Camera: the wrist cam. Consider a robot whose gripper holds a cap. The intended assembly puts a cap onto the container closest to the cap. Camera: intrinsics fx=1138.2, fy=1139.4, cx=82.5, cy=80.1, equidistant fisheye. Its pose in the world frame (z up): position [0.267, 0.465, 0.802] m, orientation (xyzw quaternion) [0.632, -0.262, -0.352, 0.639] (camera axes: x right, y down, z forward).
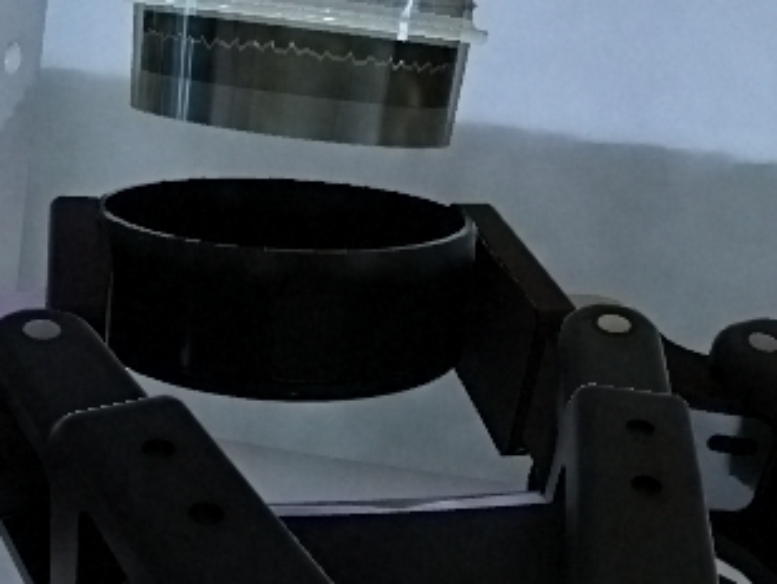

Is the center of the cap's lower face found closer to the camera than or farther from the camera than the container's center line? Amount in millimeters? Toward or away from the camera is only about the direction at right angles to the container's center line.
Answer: Unclear from this view: probably between 26.0 mm closer and 6.0 mm closer. I'd look again from closer, or from another side.

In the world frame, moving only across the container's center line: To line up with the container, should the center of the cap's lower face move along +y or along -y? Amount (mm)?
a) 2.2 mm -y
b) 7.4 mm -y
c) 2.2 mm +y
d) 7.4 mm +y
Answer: b

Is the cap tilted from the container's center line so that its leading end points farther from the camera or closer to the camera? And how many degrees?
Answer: 2 degrees closer

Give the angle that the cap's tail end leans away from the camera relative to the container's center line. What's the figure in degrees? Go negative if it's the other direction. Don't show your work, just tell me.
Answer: 2

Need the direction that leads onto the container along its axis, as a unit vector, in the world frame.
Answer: [0.00, 0.00, -1.00]

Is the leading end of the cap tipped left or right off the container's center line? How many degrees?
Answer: 4 degrees left

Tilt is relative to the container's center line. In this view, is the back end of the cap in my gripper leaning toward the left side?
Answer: No

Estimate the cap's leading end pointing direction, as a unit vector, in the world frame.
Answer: [-0.03, 0.08, -1.00]

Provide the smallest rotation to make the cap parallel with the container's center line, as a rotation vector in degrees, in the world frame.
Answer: [-4, -2, 0]
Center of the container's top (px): (289, 123)
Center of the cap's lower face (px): (285, 209)
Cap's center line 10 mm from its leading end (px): (280, 277)
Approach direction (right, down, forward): [0.11, -0.99, -0.06]
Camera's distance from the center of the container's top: 17.2 cm
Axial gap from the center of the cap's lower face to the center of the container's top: 11.3 mm
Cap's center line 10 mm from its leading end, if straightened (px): (275, 277)
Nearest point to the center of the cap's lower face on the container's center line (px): (280, 197)
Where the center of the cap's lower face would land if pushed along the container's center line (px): (295, 130)
